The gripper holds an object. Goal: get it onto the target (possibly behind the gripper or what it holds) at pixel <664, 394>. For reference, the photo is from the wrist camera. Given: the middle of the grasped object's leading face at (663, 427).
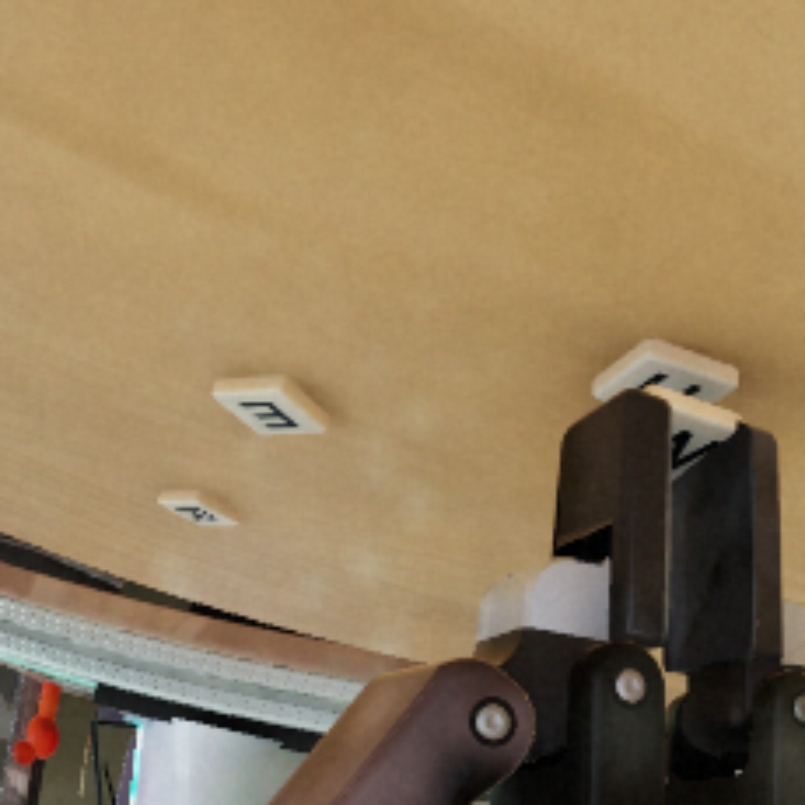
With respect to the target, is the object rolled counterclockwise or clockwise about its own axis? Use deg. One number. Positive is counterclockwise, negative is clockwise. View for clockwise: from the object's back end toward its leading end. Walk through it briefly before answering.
Across its leading end, its midline runs from (615, 411) to (709, 441)
Matched to the target, that would run from (614, 412) to (710, 440)
So it's rolled about 2° clockwise
=> -2

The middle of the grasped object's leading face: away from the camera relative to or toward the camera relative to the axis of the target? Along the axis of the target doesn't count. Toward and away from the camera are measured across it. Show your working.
Leading end at (663, 427), target at (664, 394)
Gap along the axis ≈ 8.0 mm
Pushed straight on, it lands at (665, 384)
Its miss has a component of 10.0 px toward the camera
Scale that way ≈ 2.79 px/mm
Offset = 10.0 / 2.79 = 3.6 mm
=> toward

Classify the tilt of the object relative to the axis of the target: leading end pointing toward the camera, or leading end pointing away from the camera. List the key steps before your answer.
Leading end at (663, 427)
10 mm back along its center line: (670, 479)
If it were straight, that would be at (662, 484)
The difference has a component of 3.6 px toward the camera
At about 2.38 px/mm, that's 3.6 / 2.38 = 1.5 mm
Its back end leans asin(1.5 / 10) = 9° that way, so its leading end points away from the camera
=> away

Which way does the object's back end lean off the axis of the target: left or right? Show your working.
Leading end at (663, 427)
10 mm back along its center line: (670, 479)
If it were straight, that would be at (662, 484)
The difference has a component of 7.9 px right
At about 6.4 px/mm, that's 7.9 / 6.4 = 1.2 mm
Its back end leans asin(1.2 / 10) = 7° that way, so its leading end points left
=> right

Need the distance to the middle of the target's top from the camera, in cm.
15.1 cm

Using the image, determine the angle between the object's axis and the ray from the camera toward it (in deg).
56
